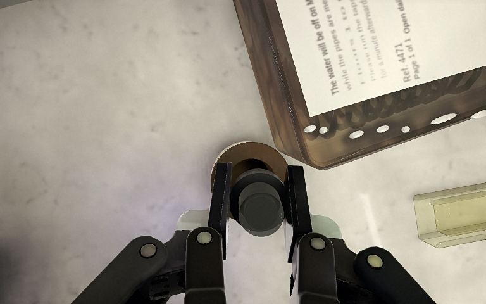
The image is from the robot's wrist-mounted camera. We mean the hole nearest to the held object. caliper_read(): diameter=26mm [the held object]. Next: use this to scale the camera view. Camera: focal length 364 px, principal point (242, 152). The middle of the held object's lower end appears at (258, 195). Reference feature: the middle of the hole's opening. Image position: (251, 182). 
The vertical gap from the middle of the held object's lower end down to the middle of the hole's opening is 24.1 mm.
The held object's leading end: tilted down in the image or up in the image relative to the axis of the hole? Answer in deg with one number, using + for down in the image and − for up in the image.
-1.4
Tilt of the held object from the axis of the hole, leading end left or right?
Right
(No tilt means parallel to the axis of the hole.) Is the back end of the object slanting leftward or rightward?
It slants leftward.
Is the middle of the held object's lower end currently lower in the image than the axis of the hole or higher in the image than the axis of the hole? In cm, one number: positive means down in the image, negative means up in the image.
0.3
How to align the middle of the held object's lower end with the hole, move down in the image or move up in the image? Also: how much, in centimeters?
Up, 0.3 cm
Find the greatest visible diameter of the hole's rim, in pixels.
49 px
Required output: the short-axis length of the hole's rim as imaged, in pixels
48 px
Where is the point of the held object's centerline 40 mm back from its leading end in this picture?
(261, 215)
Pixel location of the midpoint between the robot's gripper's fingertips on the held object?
(259, 178)
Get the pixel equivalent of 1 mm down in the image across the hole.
1.8
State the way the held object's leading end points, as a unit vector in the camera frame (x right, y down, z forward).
[0.01, -0.06, 1.00]
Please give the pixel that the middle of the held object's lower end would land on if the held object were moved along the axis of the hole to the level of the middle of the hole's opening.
(252, 188)
